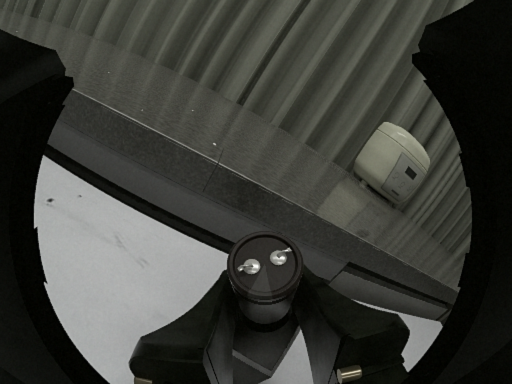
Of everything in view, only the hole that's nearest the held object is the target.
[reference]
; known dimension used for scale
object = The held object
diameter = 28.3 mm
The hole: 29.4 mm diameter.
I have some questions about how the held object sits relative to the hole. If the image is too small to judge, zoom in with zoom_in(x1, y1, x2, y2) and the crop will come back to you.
zoom_in(170, 200, 340, 370)
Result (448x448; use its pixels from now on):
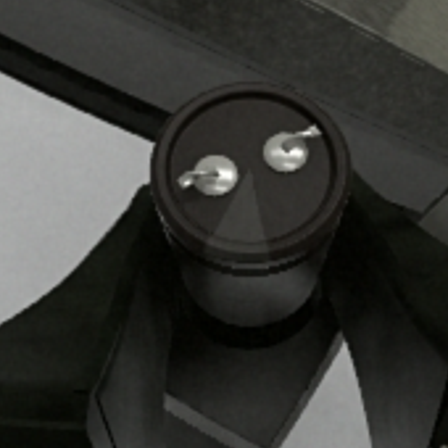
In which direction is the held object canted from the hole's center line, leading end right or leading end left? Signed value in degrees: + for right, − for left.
-1
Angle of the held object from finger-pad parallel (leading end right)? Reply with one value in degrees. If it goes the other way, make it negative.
0
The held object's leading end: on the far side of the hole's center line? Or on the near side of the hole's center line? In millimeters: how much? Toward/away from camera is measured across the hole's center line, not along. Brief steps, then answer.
Leading end at (250, 262), hole at (250, 283)
Gap along the axis ≈ 2.5 mm
Pushed straight in, it lands at (250, 267)
Its miss has a component of 16.8 px to the far side
Scale that way ≈ 4.23 px/mm
Offset = 16.8 / 4.23 = 4.0 mm
Final answer: far side, 4.0 mm
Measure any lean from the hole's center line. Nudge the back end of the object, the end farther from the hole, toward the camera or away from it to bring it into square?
Away from it
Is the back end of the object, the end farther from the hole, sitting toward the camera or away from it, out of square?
Toward the camera
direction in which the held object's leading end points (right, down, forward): [0.03, 0.67, 0.74]
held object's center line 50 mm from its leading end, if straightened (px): (240, 115)
